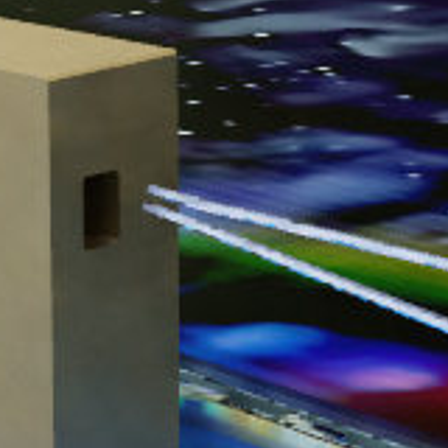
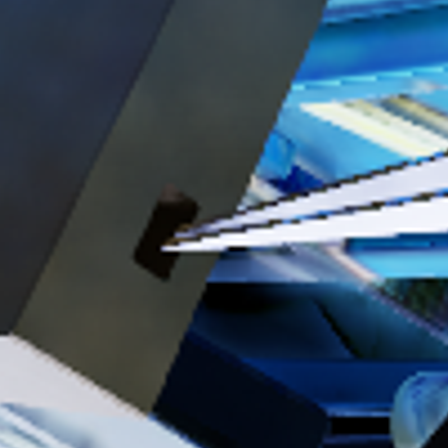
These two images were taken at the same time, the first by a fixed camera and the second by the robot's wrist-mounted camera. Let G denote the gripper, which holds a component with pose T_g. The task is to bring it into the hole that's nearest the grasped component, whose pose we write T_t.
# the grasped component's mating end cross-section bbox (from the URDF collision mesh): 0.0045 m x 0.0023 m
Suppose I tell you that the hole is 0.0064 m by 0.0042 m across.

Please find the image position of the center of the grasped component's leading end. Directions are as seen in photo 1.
(147, 198)
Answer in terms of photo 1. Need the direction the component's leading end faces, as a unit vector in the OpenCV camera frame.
[-0.69, -0.28, 0.67]
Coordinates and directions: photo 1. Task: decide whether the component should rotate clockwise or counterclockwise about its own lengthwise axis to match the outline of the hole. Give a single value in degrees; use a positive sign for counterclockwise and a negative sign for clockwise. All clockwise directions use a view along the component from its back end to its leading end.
21
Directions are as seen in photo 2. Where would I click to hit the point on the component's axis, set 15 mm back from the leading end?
(301, 215)
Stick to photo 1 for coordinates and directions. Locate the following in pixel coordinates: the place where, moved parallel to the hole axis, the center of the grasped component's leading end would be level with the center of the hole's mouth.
(116, 191)
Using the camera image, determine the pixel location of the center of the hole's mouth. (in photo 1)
(101, 210)
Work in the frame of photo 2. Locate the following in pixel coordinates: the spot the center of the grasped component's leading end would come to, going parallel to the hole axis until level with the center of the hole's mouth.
(143, 237)
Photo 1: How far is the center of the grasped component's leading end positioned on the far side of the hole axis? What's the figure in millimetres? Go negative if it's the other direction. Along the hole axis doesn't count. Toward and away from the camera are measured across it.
1.3
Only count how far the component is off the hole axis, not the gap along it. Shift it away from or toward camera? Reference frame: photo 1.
Toward
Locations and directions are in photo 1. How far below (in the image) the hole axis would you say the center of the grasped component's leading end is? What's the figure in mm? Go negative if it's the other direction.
-1.8
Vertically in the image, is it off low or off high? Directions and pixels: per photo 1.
High
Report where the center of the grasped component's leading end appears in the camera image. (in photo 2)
(173, 239)
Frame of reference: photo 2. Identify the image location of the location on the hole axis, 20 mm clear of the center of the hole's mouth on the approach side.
(341, 239)
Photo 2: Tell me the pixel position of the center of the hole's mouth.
(166, 232)
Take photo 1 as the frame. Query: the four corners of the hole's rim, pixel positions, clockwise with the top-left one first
(82, 177), (119, 168), (119, 242), (83, 251)
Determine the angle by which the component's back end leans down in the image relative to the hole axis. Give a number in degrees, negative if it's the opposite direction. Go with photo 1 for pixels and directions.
4
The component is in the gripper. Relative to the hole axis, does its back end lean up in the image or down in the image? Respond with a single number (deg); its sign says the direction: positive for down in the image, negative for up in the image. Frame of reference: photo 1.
4
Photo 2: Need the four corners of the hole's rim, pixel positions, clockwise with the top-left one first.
(166, 181), (201, 205), (166, 283), (130, 259)
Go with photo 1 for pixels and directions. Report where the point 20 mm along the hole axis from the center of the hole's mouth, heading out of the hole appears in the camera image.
(276, 251)
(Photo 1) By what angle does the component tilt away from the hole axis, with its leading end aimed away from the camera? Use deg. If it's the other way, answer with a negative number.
-7
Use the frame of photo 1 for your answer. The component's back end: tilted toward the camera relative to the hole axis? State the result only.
No
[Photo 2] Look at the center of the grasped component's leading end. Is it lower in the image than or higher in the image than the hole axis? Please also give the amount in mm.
Lower, 0.5 mm
